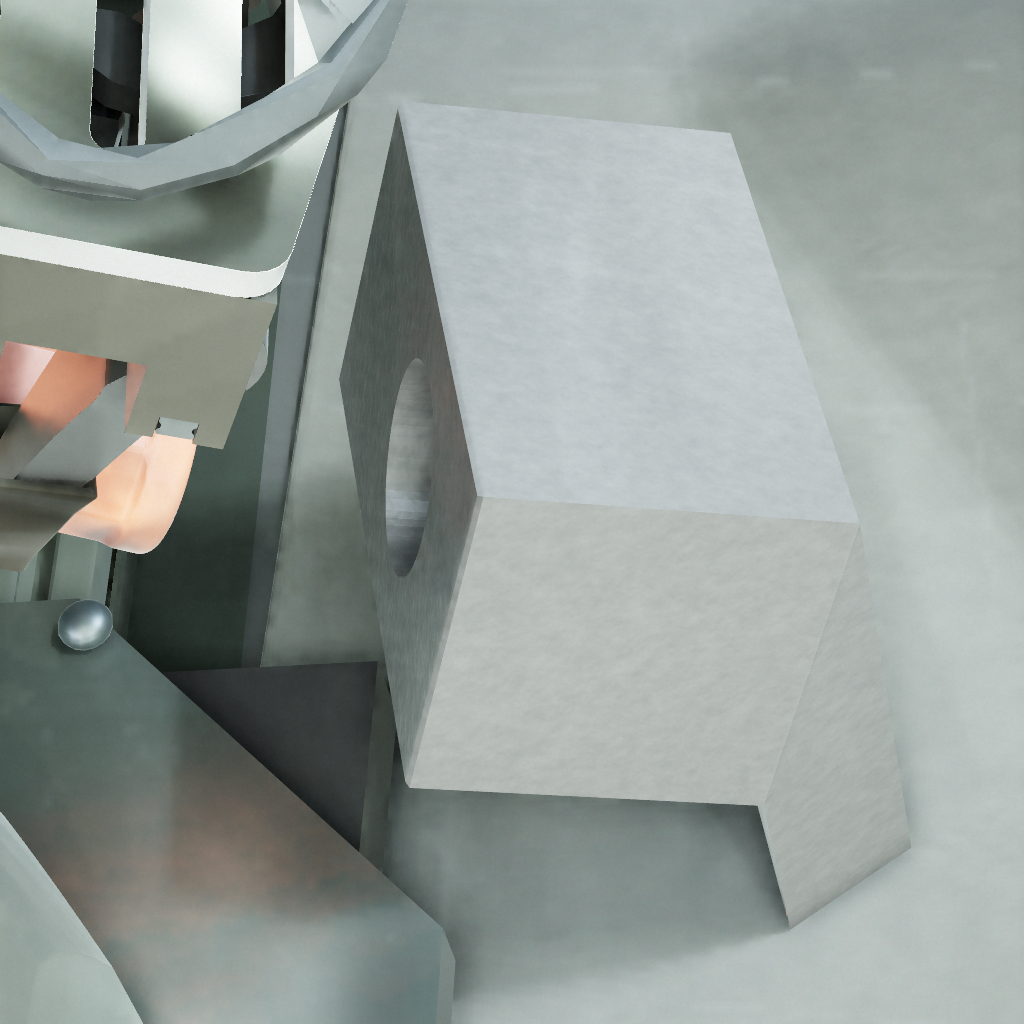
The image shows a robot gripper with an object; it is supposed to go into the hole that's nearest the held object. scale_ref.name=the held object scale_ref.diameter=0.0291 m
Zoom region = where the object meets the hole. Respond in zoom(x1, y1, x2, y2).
zoom(60, 240, 500, 680)
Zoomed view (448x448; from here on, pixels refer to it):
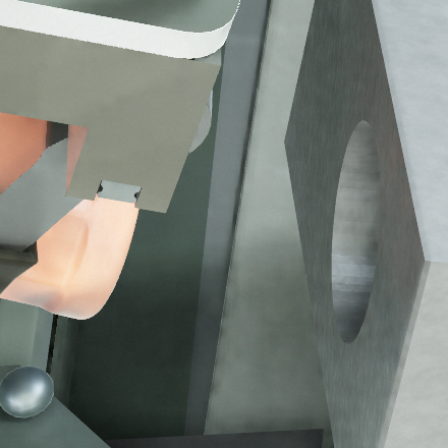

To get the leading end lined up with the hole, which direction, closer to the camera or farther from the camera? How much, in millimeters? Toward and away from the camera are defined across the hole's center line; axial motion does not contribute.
0 mm

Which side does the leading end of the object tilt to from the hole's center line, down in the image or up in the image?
Down

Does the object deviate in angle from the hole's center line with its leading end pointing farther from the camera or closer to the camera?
Farther

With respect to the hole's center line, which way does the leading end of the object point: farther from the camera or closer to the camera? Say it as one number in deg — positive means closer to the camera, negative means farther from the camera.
-5
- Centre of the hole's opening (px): (355, 232)
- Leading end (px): (115, 214)
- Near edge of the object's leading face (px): (140, 217)
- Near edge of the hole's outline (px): (378, 234)
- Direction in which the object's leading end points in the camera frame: [0.93, 0.21, 0.31]
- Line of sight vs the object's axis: 78°
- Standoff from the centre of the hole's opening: 32 mm
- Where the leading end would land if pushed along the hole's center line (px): (355, 231)
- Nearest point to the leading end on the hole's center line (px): (115, 215)
